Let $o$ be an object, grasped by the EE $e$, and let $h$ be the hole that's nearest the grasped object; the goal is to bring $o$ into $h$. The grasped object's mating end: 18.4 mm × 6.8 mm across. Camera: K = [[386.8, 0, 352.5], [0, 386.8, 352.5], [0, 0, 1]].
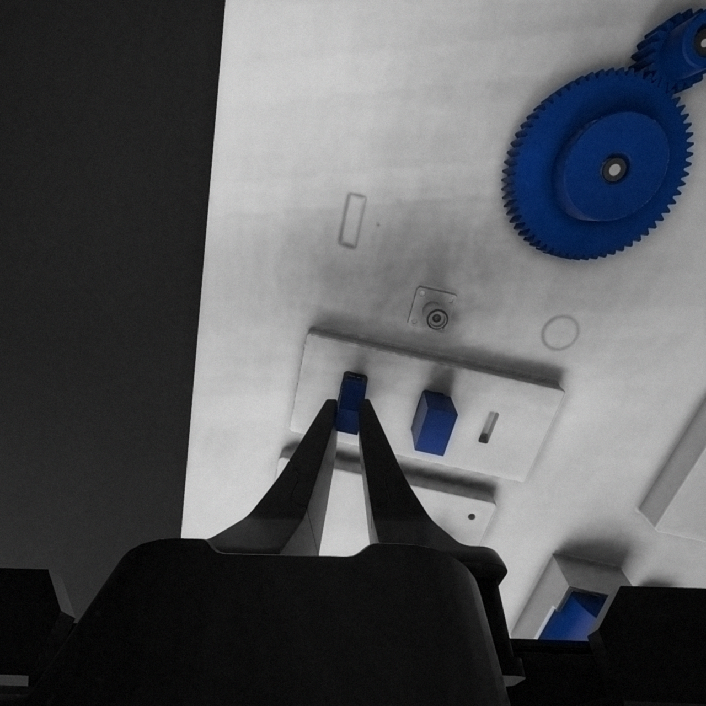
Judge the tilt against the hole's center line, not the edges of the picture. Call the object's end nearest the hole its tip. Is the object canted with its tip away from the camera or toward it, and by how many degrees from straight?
Tip away from the camera, 4°
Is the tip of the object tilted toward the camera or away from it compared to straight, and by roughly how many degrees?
Away from the camera, 4°
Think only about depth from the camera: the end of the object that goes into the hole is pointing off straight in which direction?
Away from the camera
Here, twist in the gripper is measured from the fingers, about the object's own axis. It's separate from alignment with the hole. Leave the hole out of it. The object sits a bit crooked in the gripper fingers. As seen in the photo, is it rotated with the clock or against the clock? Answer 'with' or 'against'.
with
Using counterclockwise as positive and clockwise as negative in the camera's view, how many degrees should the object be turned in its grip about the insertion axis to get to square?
+12°
